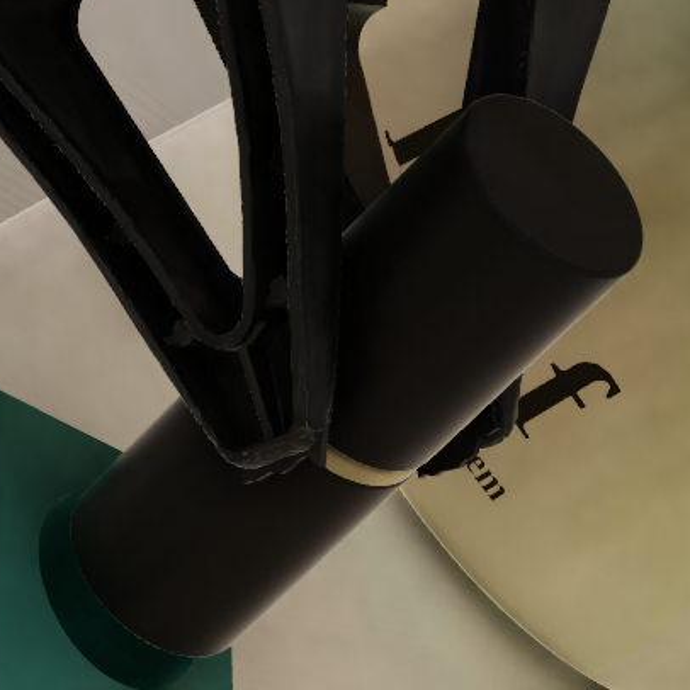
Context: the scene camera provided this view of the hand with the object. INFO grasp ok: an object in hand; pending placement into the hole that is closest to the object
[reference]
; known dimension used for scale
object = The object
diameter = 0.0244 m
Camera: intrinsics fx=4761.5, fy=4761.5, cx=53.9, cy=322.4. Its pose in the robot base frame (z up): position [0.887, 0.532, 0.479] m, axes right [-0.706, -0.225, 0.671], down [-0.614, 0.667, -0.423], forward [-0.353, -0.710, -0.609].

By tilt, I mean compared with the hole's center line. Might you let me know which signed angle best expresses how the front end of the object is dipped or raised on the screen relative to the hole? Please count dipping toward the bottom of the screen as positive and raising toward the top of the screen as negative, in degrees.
+11.4°
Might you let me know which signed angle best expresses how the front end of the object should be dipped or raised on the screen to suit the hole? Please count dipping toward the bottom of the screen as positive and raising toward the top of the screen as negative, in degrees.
-11.4°
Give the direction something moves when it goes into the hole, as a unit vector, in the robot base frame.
[0.00, 0.00, -1.00]
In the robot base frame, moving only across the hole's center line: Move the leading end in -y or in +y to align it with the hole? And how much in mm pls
+y, 1.4 mm
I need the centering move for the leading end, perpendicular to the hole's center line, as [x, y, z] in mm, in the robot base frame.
[1.0, 1.4, 0.0]
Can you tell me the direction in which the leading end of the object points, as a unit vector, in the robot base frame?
[-0.17, 0.10, -0.98]
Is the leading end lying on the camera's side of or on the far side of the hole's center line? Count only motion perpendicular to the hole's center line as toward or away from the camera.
far side
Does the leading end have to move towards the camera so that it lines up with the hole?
yes
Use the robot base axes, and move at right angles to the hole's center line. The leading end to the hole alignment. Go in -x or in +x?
+x
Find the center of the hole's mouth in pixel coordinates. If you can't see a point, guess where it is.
[119, 589]
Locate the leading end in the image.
[155, 570]
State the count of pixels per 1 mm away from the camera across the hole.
5.4
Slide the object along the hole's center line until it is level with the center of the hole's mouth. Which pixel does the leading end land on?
[128, 586]
